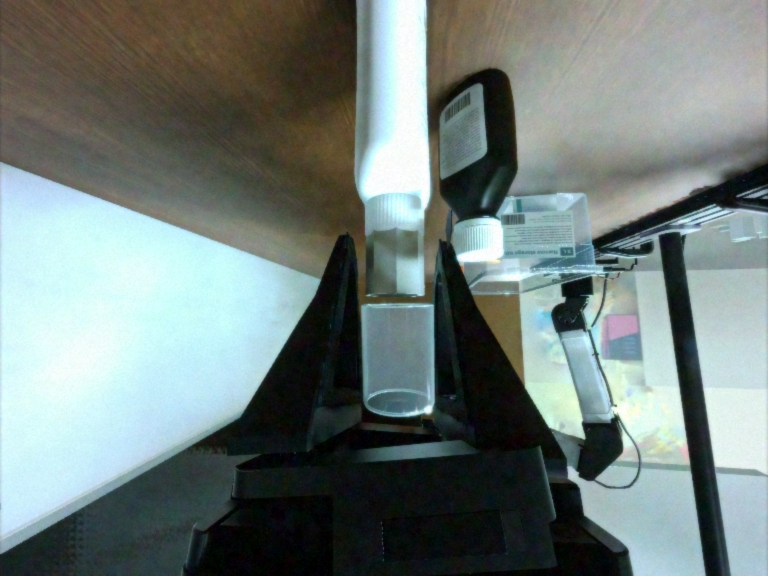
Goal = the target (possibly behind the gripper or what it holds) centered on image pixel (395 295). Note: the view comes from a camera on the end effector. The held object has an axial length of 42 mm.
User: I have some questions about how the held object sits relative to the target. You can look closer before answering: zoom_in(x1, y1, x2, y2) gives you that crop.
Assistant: zoom_in(330, 280, 510, 460)
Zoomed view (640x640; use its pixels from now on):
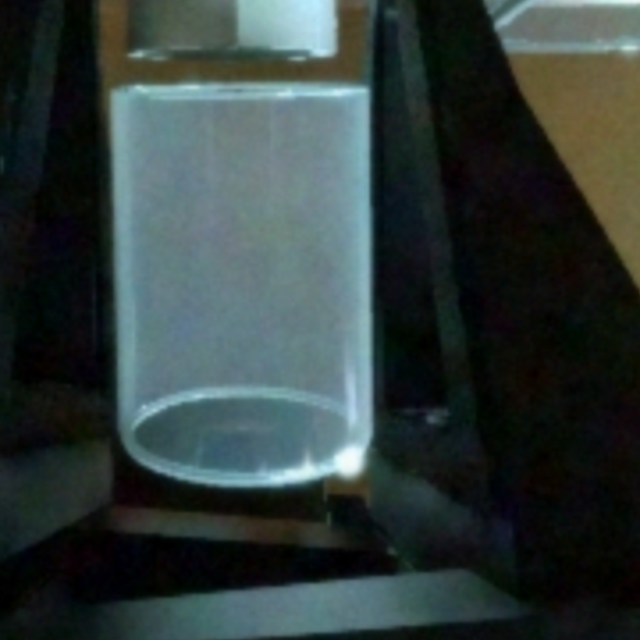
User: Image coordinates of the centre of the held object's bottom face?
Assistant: (239, 86)
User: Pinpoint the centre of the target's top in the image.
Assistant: (231, 54)
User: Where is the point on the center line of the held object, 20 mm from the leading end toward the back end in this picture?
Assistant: (241, 253)
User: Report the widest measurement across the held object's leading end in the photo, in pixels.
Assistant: 257
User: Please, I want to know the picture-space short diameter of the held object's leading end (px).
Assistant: 7
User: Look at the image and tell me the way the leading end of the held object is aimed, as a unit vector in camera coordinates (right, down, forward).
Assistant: [-0.02, -1.00, 0.03]
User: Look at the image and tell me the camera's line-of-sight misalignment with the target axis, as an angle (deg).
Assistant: 85.8
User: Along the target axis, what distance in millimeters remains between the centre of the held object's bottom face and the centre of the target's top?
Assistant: 4 mm
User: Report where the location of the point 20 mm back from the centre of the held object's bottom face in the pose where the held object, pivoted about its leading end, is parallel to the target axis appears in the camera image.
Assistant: (240, 254)
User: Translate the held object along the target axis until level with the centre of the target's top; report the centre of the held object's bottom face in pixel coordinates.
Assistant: (238, 53)
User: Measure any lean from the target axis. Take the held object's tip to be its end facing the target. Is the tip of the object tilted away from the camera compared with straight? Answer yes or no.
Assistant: no
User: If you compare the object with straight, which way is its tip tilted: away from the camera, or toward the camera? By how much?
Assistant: Toward the camera, 4.0 degrees
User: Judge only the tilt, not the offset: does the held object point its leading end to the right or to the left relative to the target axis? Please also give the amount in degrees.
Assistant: 0.6° left
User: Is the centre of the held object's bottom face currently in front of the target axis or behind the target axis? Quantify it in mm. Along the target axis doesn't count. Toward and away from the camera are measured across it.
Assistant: Unclear from this view: somewhere between 12 mm in front and 13 mm behind. A closer look or another angle would help.
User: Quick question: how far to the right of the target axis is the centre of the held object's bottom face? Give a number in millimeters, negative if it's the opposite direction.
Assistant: 1
